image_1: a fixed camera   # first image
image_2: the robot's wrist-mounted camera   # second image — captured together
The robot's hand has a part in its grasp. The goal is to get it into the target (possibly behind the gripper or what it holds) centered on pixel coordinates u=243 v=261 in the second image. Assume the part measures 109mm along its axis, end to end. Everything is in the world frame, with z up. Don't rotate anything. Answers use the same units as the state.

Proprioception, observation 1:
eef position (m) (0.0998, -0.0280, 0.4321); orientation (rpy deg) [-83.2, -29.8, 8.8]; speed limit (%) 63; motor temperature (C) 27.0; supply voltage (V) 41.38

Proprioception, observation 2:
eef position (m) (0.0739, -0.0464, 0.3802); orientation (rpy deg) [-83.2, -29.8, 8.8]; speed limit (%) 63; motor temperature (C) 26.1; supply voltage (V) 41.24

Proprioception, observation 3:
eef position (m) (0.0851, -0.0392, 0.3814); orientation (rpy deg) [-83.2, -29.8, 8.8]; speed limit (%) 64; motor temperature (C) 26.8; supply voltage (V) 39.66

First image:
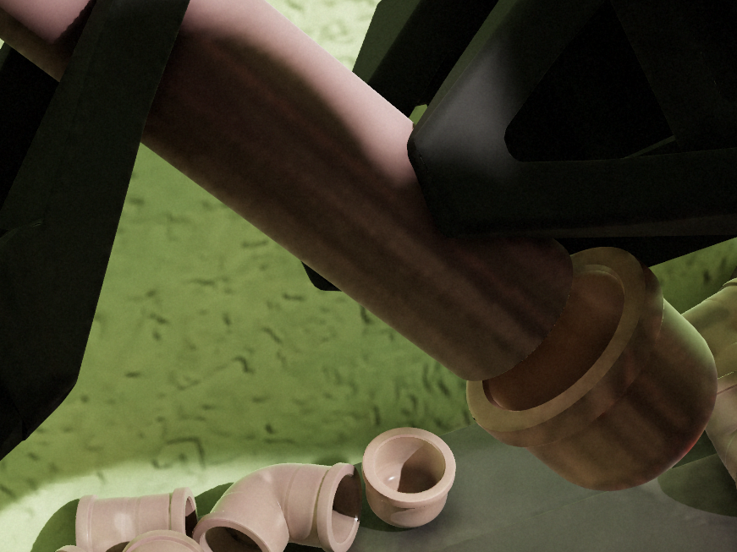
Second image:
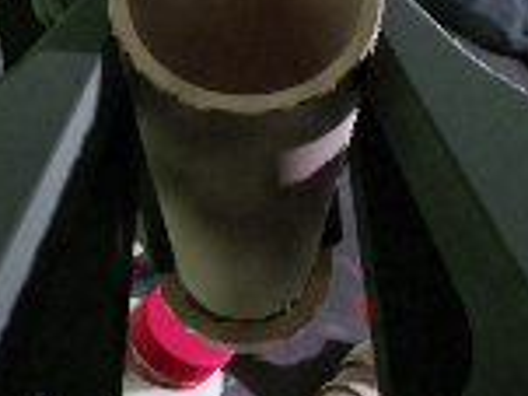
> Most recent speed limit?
64%
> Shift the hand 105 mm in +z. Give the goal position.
(0.0851, -0.0392, 0.4864)
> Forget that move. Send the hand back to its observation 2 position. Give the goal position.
(0.0739, -0.0464, 0.3802)
